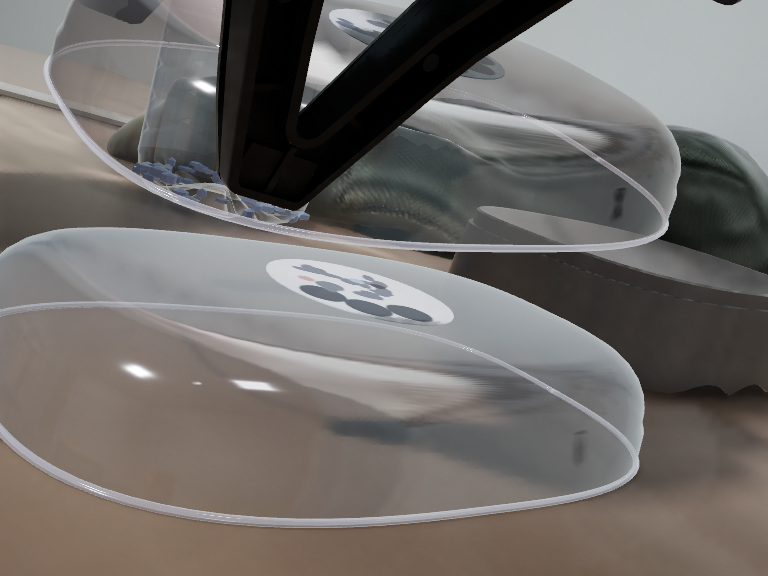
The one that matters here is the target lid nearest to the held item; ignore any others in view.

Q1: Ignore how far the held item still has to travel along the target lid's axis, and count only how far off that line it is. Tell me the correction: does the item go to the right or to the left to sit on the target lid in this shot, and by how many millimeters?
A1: To the right, 2.9 millimeters

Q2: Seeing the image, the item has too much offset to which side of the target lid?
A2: The left

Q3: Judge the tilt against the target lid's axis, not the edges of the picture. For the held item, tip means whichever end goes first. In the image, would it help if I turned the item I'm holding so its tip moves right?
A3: Yes

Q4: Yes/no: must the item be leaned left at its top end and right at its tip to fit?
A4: yes

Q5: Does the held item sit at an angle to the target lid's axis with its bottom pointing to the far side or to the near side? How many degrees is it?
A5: far side, 15°

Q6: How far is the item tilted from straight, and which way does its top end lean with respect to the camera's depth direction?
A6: 15 degrees, top end toward the camera

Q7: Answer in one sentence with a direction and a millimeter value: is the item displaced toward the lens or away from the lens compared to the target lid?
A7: It is displaced 24.7 mm away from the lens.

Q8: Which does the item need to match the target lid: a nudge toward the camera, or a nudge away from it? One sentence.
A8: It needs a nudge toward the camera.
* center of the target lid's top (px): (359, 289)
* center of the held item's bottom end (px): (385, 141)
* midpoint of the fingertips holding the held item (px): (176, 76)
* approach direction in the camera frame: [-0.26, 0.94, 0.21]
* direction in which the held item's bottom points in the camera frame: [-0.30, 0.84, 0.45]
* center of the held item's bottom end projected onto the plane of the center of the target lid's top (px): (352, 262)
